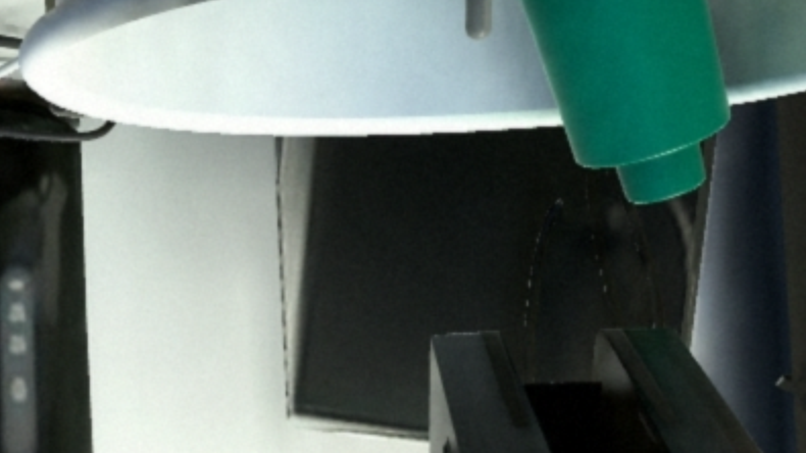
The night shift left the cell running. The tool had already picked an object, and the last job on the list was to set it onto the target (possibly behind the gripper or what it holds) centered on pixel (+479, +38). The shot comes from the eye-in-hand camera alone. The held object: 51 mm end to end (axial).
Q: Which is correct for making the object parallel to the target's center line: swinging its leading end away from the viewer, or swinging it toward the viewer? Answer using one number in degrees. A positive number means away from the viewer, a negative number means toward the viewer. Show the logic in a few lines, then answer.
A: If it were straight, the object would be seen about 91° from end-on
It's seen about 88° from end-on
Its rear end leans 91 - 88 = 3° toward the viewer, so its leading end points away from the viewer
Answer: -3

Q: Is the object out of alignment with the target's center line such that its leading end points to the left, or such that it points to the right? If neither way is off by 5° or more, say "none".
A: none

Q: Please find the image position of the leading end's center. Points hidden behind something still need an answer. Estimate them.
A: (545, 385)

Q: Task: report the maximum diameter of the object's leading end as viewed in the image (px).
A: 126 px

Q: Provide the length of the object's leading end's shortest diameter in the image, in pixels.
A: 5 px

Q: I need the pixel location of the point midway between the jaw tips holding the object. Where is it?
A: (545, 416)

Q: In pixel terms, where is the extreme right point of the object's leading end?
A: (608, 382)

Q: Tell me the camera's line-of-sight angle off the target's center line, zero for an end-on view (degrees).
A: 79°

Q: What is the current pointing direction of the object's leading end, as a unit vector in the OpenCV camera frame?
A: [-0.03, -1.00, 0.04]

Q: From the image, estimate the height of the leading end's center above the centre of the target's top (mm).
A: 34.9 mm

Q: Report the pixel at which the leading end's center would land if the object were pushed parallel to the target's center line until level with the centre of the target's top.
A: (528, 34)

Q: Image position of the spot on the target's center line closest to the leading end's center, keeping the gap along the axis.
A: (495, 387)
